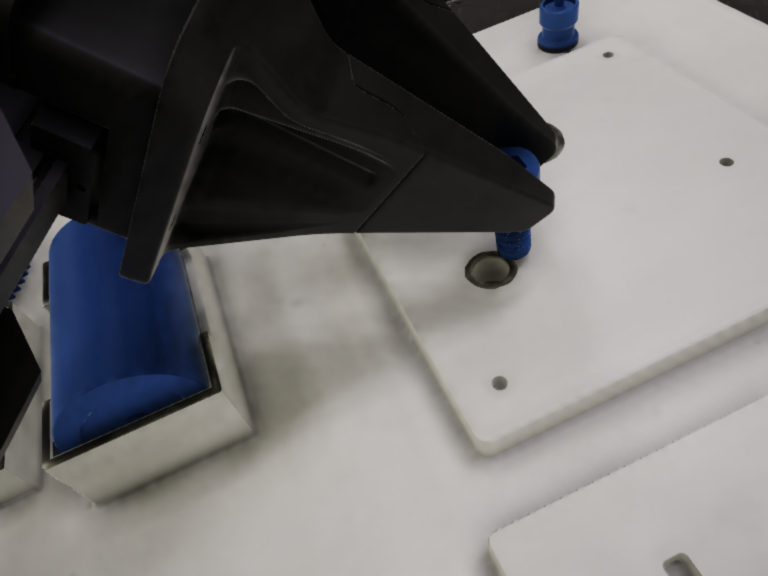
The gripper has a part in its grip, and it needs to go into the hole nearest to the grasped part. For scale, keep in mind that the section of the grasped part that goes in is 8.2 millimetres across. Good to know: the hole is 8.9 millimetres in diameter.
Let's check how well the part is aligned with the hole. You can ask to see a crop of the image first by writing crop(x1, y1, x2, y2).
crop(460, 170, 600, 310)
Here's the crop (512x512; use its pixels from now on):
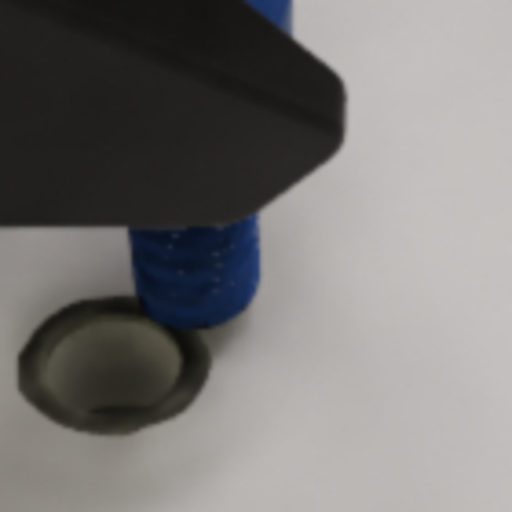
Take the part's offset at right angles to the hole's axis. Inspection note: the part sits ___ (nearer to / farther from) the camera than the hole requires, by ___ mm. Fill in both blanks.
Farther from, 5 mm
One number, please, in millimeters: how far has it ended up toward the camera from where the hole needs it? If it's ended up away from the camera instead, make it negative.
-5 mm
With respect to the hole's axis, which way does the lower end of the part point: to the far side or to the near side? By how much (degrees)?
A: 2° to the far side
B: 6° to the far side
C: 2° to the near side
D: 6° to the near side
B
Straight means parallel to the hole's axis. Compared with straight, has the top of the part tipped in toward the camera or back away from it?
It has tipped 6 degrees in toward the camera.
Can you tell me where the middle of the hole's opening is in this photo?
[112, 363]
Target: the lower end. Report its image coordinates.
[196, 282]
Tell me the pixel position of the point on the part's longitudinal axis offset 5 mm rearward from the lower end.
[193, 236]
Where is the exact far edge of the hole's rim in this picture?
[110, 312]
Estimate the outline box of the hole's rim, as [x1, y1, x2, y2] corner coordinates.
[45, 313, 181, 414]
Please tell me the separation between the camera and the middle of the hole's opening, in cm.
14.8 cm
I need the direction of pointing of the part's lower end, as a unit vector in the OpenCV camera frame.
[0.22, 0.54, 0.81]
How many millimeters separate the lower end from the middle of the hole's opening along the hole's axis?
2 mm
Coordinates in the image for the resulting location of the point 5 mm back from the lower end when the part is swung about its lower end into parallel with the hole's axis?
[195, 230]
